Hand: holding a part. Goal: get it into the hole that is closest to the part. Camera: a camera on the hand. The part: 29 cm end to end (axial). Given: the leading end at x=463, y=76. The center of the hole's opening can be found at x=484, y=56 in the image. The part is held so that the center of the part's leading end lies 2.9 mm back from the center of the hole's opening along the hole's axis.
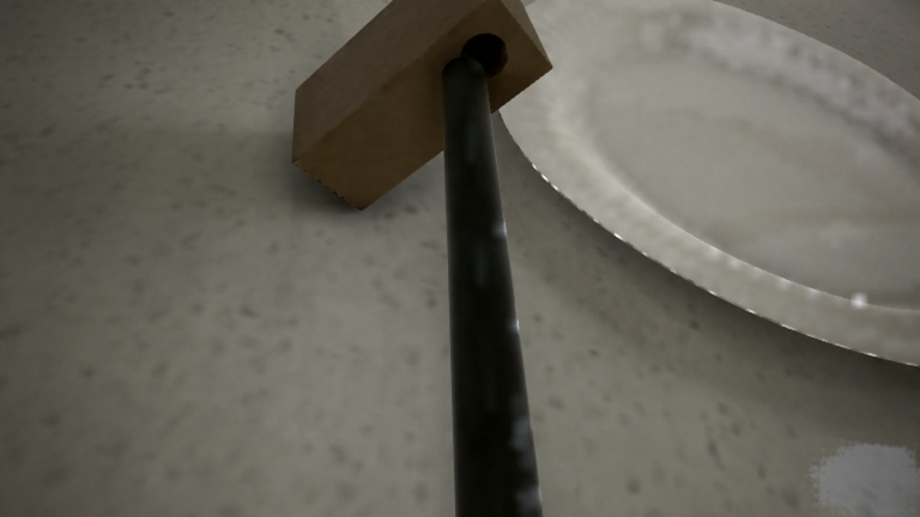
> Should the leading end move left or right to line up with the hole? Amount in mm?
Right, 5.8 mm
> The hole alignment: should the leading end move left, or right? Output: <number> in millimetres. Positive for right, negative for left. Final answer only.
5.8
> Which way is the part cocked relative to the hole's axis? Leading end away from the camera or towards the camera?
Away
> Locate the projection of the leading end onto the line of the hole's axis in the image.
x=486, y=63
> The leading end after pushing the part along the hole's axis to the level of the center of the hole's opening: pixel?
x=461, y=69
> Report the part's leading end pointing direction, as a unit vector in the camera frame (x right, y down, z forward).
[-0.03, -0.72, 0.69]
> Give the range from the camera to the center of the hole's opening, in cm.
13.9 cm
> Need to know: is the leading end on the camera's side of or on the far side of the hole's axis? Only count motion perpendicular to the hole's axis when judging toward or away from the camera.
Far side
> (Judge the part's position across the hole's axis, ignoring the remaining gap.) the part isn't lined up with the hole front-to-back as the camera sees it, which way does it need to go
forward, toward the camera
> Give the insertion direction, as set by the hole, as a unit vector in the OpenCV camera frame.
[-0.15, -0.74, 0.65]
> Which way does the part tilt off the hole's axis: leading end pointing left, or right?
Right
